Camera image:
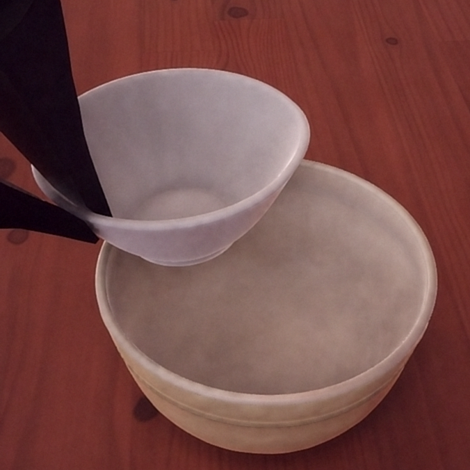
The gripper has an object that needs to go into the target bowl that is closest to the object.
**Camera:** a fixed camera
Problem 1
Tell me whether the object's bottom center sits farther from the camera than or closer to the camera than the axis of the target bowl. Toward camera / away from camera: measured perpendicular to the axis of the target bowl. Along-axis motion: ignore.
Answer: Farther
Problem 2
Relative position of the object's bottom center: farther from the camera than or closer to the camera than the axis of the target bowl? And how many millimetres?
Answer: 16.4 mm farther
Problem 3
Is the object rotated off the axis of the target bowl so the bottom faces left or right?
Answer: Right
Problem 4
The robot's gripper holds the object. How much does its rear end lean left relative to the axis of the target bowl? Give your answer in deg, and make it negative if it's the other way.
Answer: +3
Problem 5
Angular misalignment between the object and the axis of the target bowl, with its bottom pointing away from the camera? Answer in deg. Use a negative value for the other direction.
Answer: -3
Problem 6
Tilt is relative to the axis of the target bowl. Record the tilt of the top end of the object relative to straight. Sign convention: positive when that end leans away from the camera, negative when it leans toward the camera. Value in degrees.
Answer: 3°
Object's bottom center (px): [183, 227]
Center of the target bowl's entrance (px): [266, 261]
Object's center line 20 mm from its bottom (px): [177, 182]
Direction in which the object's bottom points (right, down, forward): [0.05, 0.74, 0.68]
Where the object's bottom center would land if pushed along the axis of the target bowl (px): [184, 232]
